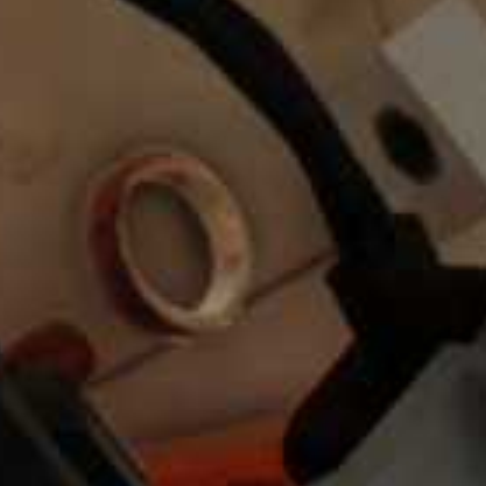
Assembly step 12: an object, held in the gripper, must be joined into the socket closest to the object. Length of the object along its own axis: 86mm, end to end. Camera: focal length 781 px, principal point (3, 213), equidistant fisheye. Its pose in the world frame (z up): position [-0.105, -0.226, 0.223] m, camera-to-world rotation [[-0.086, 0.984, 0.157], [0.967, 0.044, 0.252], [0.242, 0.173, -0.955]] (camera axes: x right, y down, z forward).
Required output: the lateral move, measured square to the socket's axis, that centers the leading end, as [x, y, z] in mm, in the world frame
[7.0, 5.2, 4.8]
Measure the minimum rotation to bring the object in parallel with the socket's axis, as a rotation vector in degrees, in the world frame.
[2, 1, -5]
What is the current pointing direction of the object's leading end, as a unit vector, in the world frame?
[-0.65, 0.75, -0.04]
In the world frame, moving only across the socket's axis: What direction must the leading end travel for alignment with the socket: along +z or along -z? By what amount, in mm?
4.8 mm +z
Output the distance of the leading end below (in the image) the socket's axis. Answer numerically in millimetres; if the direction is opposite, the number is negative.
-9.9
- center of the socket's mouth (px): (406, 145)
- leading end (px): (84, 336)
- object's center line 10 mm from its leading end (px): (51, 363)
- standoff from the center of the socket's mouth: 100.9 mm
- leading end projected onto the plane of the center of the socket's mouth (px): (384, 116)
